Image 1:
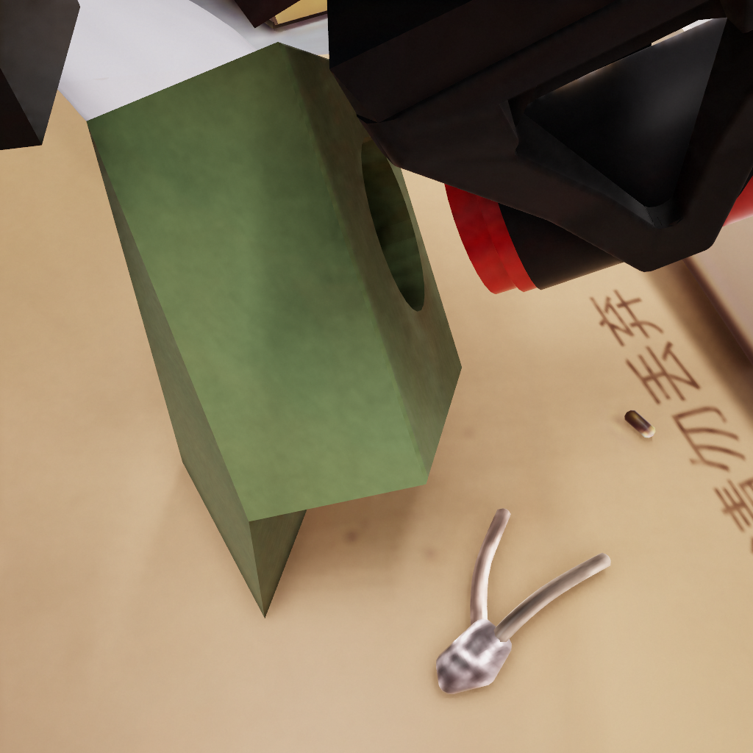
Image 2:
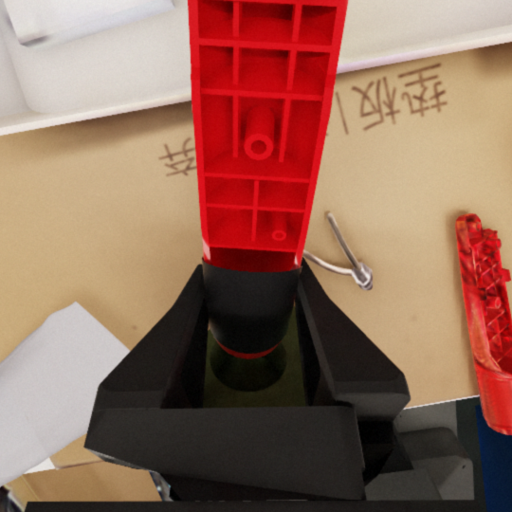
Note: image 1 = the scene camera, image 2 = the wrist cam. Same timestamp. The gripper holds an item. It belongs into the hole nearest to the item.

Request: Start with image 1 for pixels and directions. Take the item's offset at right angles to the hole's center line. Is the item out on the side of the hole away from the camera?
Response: Yes

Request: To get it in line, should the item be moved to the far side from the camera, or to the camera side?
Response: To the camera side, 5 mm.

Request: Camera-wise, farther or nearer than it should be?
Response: Farther

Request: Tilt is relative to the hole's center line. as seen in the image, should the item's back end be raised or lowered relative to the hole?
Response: it should be lowered.

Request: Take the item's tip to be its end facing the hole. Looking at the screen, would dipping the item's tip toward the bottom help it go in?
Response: No

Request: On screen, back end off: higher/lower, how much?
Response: Higher, 3.9°

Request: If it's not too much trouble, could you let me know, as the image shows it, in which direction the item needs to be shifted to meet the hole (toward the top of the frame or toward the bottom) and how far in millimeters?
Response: Toward the top of the frame, 4 mm

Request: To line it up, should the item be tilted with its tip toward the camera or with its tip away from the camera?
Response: Tilt it 5.5° with its tip toward the camera.
